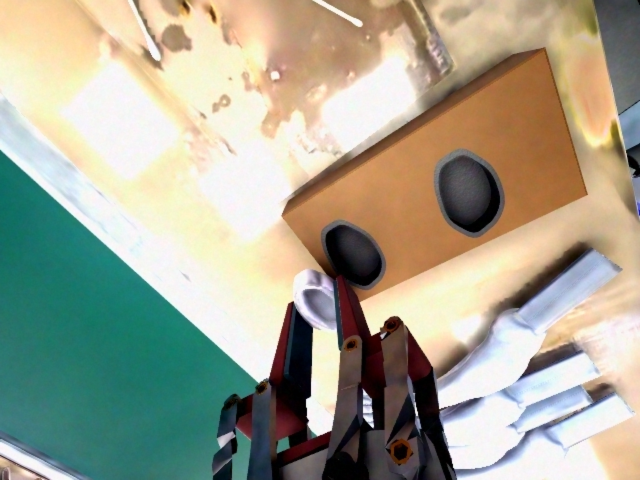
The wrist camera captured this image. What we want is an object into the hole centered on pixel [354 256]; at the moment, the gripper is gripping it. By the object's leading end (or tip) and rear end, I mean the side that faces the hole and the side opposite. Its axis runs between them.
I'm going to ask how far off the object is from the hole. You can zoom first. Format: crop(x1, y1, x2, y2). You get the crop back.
crop(250, 180, 420, 350)
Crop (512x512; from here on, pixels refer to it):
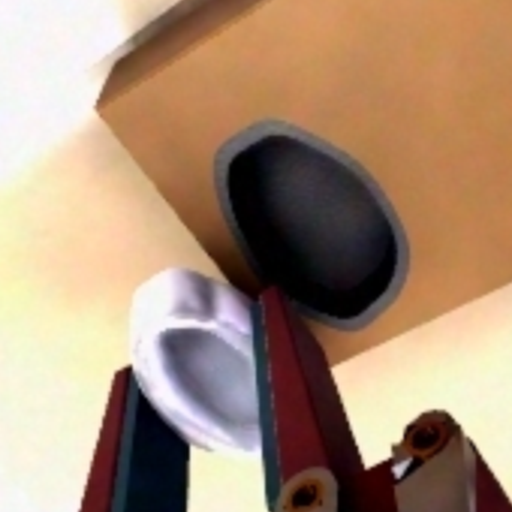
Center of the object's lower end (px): (214, 343)
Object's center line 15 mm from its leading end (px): (221, 390)
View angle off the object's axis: 41 degrees
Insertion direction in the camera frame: [0.06, -0.46, 0.89]
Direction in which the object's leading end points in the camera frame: [-0.09, -0.50, 0.86]
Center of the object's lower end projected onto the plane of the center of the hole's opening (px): (216, 327)
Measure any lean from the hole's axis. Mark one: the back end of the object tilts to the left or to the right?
right
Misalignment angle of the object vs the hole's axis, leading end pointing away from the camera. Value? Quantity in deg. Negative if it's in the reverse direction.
-3
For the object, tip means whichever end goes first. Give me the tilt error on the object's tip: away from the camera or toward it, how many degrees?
Toward the camera, 3°
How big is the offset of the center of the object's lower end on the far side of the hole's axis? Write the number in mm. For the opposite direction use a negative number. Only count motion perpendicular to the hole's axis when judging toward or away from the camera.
26.6
